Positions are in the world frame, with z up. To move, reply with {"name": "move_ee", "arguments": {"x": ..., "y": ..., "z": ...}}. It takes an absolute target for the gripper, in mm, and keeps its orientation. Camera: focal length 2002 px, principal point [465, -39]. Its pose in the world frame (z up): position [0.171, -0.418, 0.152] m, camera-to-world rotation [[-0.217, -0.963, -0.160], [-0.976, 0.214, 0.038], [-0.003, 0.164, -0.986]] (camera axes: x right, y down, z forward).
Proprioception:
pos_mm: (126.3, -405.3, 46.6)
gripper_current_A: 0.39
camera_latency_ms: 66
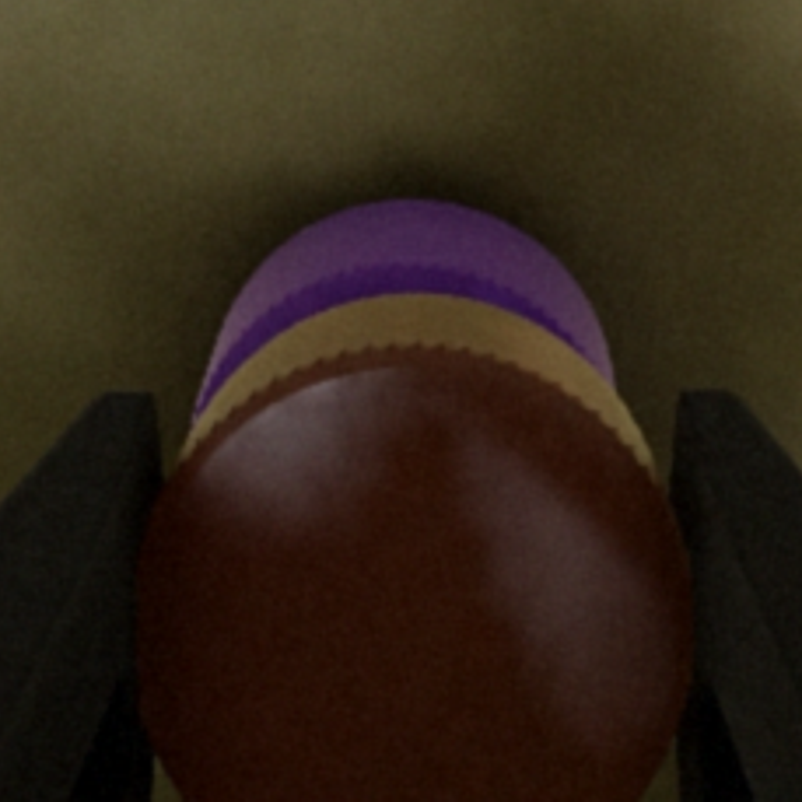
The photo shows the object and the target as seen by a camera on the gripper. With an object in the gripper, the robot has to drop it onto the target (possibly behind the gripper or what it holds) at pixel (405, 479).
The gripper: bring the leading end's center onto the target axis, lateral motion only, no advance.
{"name": "move_ee", "arguments": {"x": 120.4, "y": -402.5, "z": 46.6}}

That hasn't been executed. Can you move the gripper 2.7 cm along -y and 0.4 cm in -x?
{"name": "move_ee", "arguments": {"x": 122.3, "y": -432.3, "z": 46.6}}
